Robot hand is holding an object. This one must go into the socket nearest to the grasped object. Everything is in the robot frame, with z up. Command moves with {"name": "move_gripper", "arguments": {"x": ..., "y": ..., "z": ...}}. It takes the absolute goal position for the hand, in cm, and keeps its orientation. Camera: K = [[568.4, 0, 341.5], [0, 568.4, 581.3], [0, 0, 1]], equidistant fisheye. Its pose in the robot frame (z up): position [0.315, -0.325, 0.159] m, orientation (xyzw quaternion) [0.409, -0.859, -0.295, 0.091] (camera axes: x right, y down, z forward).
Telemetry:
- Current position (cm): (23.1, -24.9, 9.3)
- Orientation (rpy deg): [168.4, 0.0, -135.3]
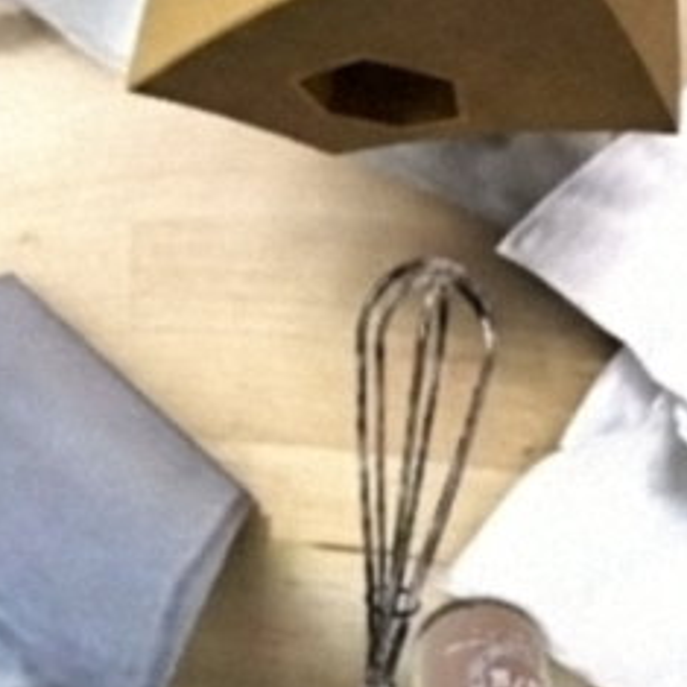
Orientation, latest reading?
[168.4, 0.0, -135.3]
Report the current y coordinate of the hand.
-24.9
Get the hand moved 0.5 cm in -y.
{"name": "move_gripper", "arguments": {"x": 23.1, "y": -25.4, "z": 9.3}}
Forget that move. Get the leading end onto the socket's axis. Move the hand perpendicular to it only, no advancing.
{"name": "move_gripper", "arguments": {"x": 23.7, "y": -24.2, "z": 8.9}}
